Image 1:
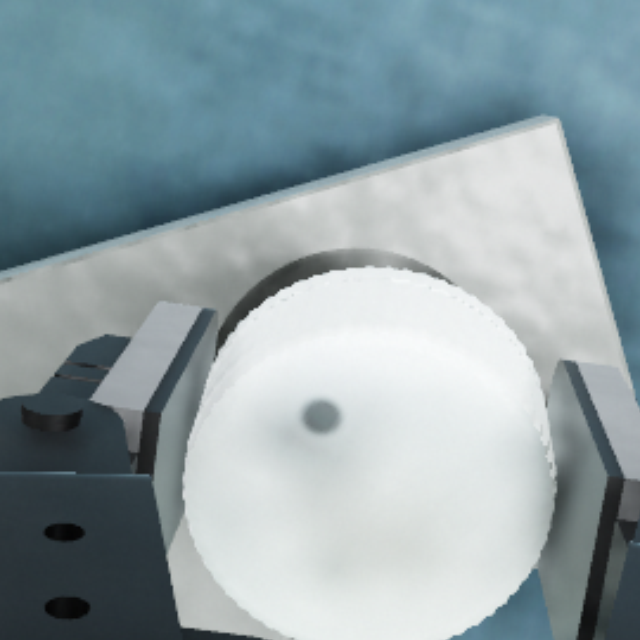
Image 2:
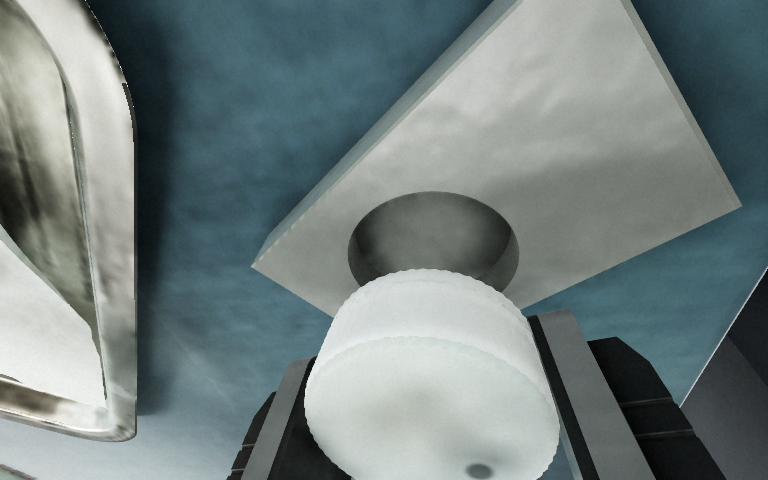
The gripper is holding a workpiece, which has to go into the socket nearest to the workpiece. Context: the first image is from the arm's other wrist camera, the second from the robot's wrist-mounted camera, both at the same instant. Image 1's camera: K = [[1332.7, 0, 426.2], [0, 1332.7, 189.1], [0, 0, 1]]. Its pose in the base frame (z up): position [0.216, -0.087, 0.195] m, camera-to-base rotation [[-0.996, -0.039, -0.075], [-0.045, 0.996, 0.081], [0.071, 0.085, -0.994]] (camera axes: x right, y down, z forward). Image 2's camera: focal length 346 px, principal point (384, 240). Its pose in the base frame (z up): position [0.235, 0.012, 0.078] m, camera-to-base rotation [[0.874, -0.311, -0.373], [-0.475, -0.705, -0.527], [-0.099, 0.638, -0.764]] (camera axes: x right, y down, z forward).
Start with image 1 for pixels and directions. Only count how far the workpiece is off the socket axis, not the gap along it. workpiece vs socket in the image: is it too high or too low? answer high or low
high
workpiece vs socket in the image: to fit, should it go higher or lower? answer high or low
low
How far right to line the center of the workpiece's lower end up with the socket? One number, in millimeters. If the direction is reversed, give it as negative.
-1.8
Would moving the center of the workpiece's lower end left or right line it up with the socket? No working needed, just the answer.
Left
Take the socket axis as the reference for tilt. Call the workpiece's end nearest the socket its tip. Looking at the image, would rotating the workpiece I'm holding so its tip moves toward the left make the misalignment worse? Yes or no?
No
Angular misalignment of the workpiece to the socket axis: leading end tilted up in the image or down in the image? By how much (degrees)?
Up, 14°
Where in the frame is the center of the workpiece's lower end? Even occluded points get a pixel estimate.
(374, 422)
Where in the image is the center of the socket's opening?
(355, 398)
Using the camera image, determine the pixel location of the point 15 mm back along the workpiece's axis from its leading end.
(370, 489)
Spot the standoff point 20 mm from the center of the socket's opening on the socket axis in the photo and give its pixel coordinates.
(358, 438)
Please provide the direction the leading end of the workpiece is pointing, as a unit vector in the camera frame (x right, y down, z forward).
[-0.01, -0.32, 0.95]
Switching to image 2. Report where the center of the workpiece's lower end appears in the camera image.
(429, 354)
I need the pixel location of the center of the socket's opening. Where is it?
(430, 263)
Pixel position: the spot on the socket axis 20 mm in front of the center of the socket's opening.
(431, 331)
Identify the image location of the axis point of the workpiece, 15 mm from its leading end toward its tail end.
(424, 420)
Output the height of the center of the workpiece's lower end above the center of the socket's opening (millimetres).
23.3 mm
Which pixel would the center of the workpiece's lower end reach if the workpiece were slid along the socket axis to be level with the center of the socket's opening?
(429, 272)
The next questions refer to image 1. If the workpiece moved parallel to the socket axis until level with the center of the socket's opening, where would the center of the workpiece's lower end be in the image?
(368, 378)
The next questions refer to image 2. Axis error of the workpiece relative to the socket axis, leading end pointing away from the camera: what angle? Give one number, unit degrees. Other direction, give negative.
+14
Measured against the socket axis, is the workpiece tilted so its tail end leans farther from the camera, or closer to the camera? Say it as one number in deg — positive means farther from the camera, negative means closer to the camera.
-14
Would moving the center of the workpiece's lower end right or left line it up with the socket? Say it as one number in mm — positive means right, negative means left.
+0.4
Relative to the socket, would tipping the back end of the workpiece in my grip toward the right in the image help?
Yes
